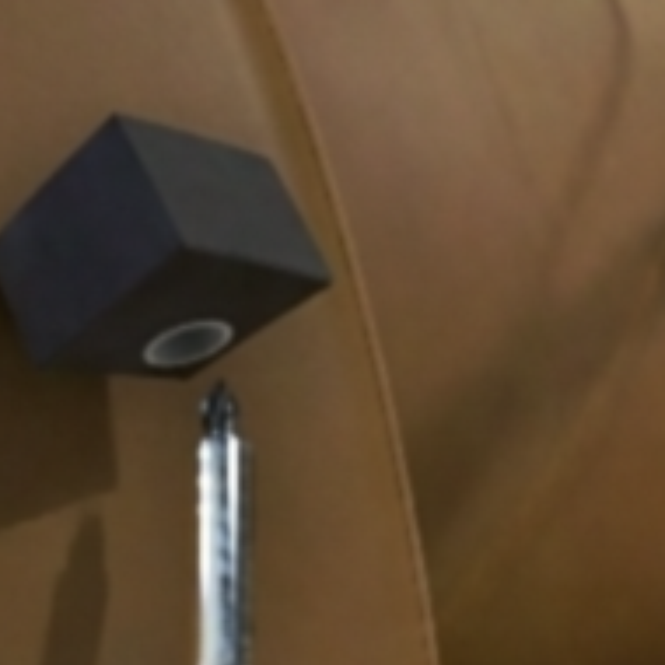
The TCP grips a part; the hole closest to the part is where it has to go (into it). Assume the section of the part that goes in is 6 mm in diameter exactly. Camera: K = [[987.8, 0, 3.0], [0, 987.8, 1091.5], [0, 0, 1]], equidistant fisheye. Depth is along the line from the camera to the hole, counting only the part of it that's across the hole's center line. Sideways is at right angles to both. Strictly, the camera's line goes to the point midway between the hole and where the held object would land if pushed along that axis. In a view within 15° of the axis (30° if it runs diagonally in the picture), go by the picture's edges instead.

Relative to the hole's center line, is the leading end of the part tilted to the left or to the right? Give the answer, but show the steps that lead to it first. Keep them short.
Leading end at [221, 379]
30 mm back along its center line: [222, 567]
If it were straight, that would be at [293, 559]
The difference has a component of 68.9 px to the left
At about 6.88 px/mm, that's 68.9 / 6.88 = 10.0 mm
Its tail end leans asin(10.0 / 30) = 19° that way, so its leading end points to the right
=> right

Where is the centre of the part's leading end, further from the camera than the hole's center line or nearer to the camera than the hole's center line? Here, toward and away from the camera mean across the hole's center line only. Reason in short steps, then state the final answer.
Leading end at [221, 379], hole at [188, 344]
Gap along the axis ≈ 4.1 mm
Pushed straight in, it lands at [211, 356]
Its miss has a component of 19.4 px further from the camera
Scale that way ≈ 2.64 px/mm
Offset = 19.4 / 2.64 = 7.3 mm
=> further

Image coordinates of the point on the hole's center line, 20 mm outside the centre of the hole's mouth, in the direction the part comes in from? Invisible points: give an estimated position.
[239, 463]

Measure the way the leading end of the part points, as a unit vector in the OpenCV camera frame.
[0.01, -0.94, -0.33]
